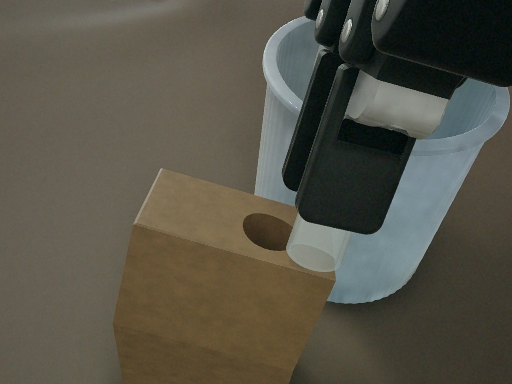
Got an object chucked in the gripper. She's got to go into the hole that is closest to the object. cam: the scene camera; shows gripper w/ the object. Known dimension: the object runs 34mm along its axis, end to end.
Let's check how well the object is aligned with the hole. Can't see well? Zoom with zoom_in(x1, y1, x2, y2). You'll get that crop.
zoom_in(200, 150, 410, 360)
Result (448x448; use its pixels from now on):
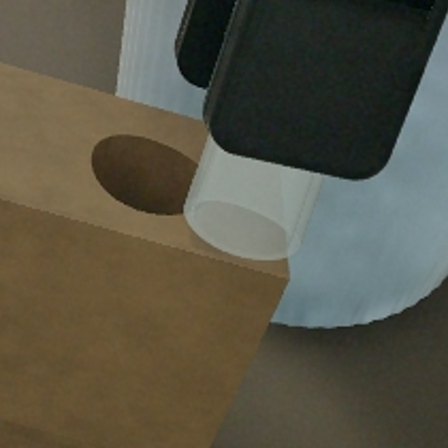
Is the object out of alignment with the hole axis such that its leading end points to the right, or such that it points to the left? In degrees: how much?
right, 3°
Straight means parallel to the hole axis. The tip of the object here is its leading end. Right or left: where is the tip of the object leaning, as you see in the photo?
right
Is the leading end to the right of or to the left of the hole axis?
right
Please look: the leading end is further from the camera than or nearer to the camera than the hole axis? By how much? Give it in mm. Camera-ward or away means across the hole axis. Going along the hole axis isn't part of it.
nearer, 7.7 mm
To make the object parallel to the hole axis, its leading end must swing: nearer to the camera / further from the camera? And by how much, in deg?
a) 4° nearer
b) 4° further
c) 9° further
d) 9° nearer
c
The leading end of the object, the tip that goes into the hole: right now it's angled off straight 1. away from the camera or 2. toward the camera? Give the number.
2
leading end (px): (240, 228)
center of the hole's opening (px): (150, 174)
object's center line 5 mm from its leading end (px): (252, 194)
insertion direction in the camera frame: [-0.28, 0.82, 0.50]
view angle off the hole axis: 57°
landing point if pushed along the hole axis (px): (233, 243)
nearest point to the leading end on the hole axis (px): (156, 159)
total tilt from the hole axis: 10°
